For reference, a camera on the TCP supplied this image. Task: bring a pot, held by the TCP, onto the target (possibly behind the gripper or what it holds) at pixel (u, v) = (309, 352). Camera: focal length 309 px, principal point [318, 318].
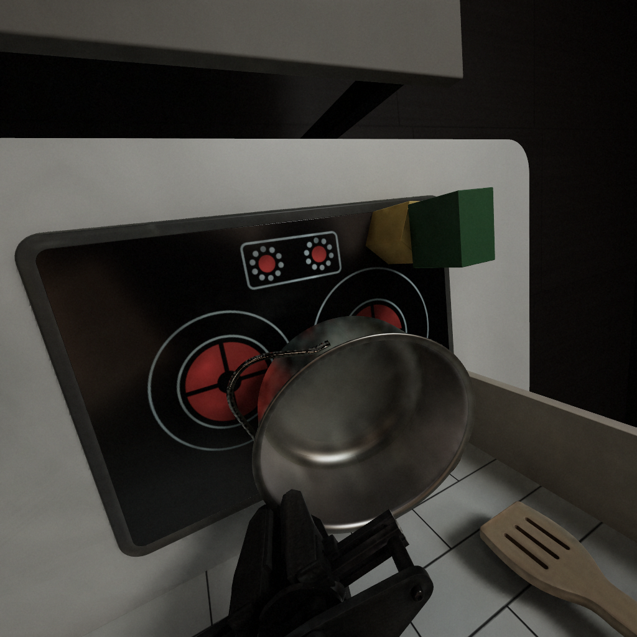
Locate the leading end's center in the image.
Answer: [340, 389]
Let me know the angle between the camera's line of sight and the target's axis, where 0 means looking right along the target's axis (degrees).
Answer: 27
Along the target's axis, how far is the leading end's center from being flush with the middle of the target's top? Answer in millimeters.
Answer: 23.1 mm
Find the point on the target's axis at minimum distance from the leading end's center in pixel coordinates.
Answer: [324, 361]
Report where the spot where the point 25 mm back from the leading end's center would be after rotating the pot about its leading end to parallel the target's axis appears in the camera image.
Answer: [361, 404]
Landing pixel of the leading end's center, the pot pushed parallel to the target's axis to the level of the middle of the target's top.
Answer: [324, 378]
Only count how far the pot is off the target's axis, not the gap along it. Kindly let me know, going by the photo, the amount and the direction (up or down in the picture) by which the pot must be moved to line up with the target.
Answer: Up, 20.9 mm
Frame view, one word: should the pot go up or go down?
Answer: up
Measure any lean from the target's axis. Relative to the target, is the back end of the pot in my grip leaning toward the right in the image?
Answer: No
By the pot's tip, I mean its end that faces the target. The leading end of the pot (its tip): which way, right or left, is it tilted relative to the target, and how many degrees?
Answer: Right, 9°
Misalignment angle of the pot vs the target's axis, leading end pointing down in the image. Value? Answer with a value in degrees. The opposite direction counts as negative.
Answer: -10
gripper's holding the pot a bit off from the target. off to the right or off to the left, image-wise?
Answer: to the right
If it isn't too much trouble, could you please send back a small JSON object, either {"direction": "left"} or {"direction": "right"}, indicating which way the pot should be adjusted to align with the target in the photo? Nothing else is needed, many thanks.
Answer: {"direction": "left"}
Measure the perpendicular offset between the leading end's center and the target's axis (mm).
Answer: 24.0
